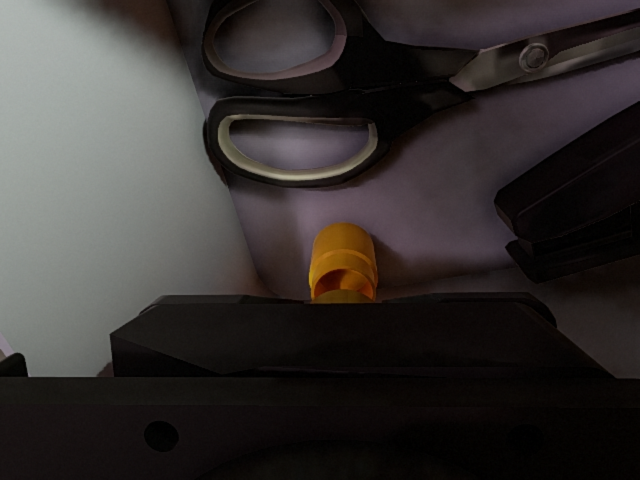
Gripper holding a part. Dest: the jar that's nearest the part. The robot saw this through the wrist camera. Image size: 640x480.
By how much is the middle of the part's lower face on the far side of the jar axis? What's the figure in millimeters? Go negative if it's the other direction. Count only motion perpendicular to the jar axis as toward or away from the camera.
+0.4
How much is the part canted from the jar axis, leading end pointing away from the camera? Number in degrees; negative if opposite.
+8.9
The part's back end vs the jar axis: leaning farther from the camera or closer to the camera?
closer
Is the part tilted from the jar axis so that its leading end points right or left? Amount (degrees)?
0.0°
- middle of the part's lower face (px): (342, 328)
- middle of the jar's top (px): (343, 293)
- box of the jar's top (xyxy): [310, 265, 375, 320]
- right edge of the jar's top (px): (376, 294)
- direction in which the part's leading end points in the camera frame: [0.05, -0.31, 0.95]
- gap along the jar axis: 19.8 mm
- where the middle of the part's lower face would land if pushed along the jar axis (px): (342, 294)
